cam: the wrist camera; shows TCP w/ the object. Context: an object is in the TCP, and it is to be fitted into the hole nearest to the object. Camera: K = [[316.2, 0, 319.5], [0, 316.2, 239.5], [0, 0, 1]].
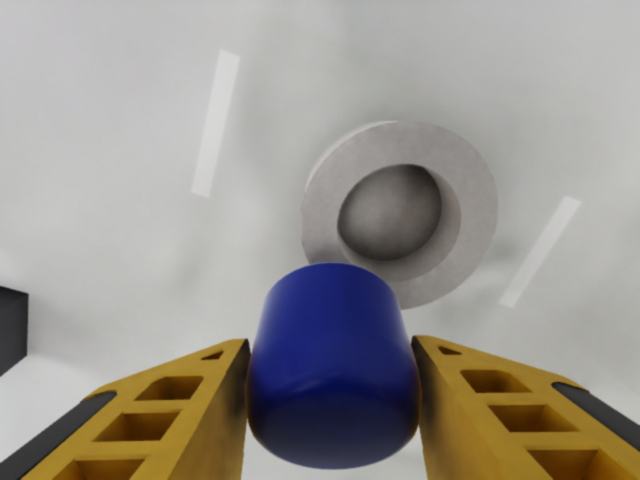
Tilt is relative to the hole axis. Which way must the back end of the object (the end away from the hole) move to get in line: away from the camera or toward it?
Toward it
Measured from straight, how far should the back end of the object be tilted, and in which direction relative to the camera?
11°, toward the camera
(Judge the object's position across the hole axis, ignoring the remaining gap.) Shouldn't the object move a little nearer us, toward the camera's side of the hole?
Yes
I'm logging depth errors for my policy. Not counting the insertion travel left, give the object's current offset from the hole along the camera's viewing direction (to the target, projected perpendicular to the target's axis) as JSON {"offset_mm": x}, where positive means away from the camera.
{"offset_mm": 14}
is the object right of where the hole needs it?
no
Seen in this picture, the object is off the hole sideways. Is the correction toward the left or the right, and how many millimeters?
Toward the right, 31 mm
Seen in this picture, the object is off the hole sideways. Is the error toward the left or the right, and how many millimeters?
Toward the left, 31 mm
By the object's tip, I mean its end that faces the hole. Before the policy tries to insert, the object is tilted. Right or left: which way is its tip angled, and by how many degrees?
Right, 4 degrees
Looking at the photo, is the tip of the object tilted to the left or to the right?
To the right.
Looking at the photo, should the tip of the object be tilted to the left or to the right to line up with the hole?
To the left.
